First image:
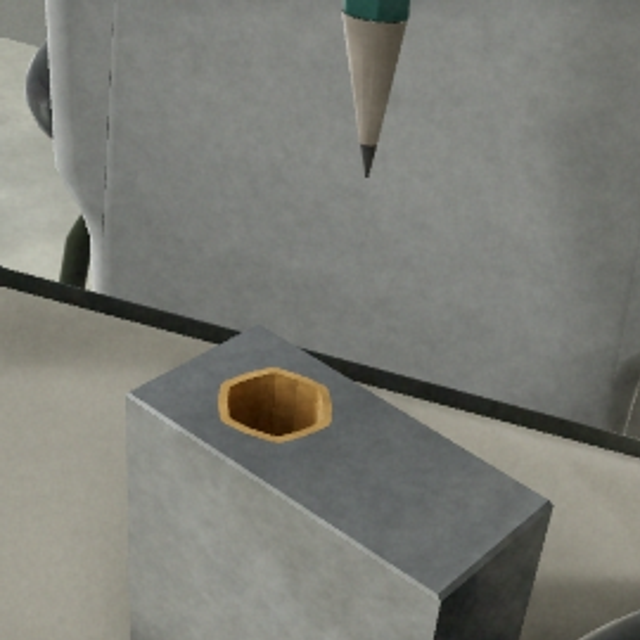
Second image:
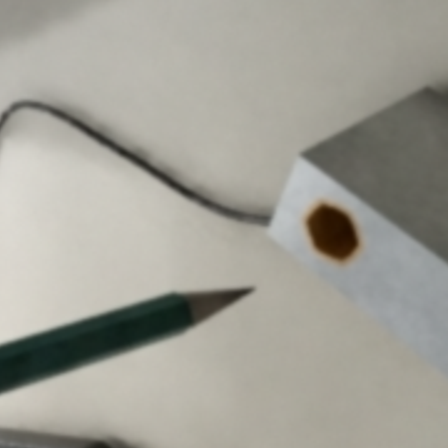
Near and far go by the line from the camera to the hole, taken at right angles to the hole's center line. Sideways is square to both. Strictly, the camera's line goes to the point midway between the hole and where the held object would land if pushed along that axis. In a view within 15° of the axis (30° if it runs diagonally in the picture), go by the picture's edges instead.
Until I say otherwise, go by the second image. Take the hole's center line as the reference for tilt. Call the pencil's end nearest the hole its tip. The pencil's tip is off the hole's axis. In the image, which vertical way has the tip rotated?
Down
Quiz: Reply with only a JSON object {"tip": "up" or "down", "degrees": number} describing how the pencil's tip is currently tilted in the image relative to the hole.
{"tip": "down", "degrees": 10}
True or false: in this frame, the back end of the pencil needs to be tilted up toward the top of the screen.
False
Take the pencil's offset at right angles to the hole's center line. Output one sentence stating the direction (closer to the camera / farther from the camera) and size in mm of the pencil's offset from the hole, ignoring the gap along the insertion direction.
The pencil is 8.3 mm closer to the camera.
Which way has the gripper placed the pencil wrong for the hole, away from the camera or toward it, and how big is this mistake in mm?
Toward the camera, 8.3 mm.
